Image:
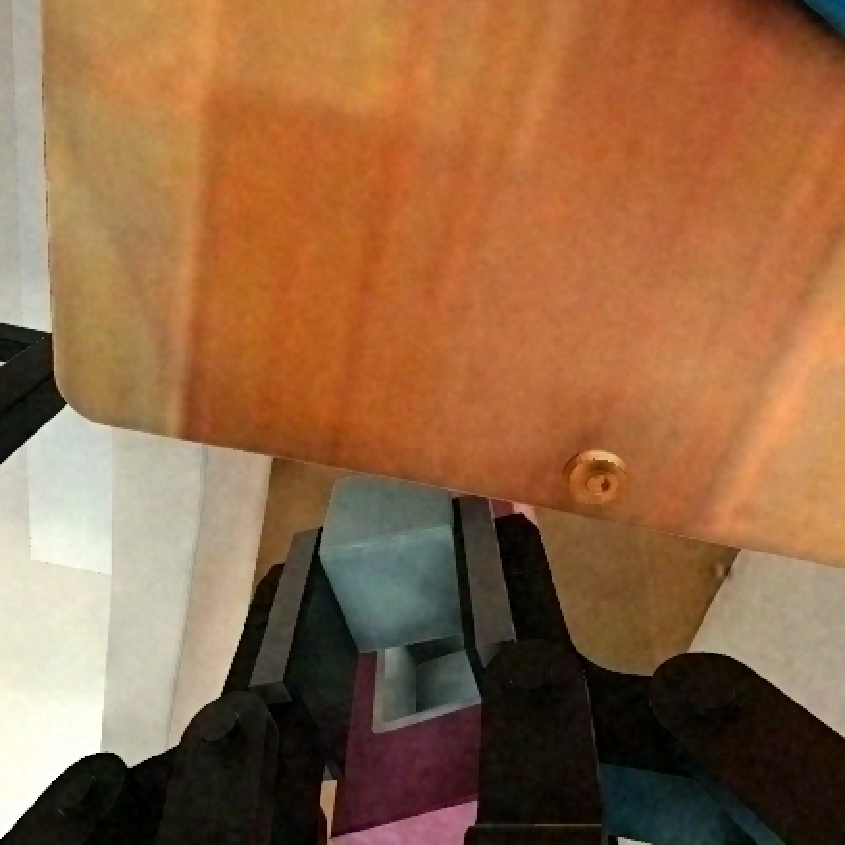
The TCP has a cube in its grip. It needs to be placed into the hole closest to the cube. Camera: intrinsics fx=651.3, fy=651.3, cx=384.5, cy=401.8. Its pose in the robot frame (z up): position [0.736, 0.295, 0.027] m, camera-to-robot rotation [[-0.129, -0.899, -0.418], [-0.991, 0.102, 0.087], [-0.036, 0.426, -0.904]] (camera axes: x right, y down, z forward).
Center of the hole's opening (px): [444, 648]
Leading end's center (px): [421, 598]
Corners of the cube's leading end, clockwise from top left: [368, 571], [476, 548], [486, 632], [358, 656]
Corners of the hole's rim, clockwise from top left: [387, 619], [498, 581], [515, 683], [381, 724]
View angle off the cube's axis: 50°
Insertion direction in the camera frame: [0.44, 0.82, 0.37]
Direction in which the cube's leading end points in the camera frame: [0.29, 0.88, 0.39]
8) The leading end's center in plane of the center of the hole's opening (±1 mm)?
No
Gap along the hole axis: 7.2 mm
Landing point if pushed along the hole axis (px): [436, 624]
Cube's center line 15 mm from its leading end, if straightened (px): [388, 542]
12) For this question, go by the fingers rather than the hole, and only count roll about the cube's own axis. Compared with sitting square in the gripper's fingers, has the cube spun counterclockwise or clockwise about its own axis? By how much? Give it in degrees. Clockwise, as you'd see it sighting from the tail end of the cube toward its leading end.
0°
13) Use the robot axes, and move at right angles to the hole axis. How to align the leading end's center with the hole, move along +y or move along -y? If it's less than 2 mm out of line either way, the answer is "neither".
neither
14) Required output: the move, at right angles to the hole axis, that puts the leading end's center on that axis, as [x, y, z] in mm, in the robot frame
[0.4, -1.3, 6.8]
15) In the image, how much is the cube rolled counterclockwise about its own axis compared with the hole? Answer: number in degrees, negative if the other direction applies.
0
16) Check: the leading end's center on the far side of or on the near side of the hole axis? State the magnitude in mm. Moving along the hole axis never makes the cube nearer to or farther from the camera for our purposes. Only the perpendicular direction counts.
Far side, 6.8 mm
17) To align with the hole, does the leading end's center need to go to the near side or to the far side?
Near side
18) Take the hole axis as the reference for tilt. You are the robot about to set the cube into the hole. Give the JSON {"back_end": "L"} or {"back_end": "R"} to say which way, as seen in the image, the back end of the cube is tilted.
{"back_end": "R"}
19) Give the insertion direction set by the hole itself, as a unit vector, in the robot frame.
[-0.95, -0.32, 0.00]
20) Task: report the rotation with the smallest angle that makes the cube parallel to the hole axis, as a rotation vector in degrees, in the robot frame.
[0, -1, 9]
